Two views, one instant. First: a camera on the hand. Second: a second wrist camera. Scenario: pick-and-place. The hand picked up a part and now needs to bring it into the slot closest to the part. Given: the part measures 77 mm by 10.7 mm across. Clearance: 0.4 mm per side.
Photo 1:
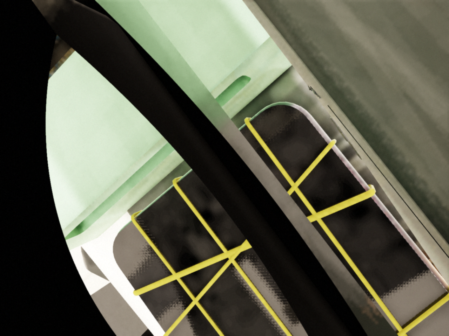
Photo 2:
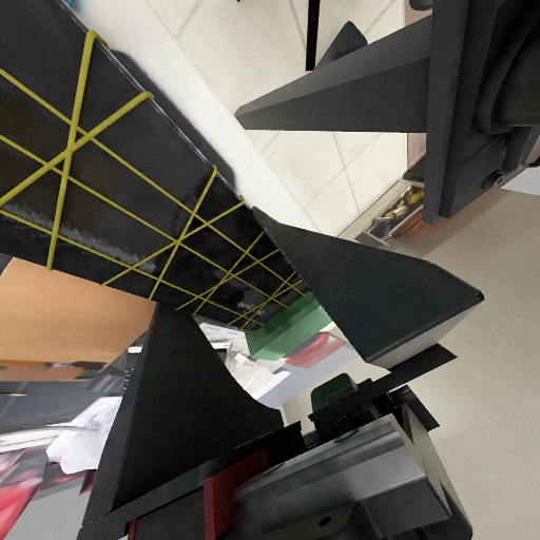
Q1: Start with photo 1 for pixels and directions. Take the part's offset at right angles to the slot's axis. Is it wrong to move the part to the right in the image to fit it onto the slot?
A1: Yes

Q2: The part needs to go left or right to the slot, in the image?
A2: Left
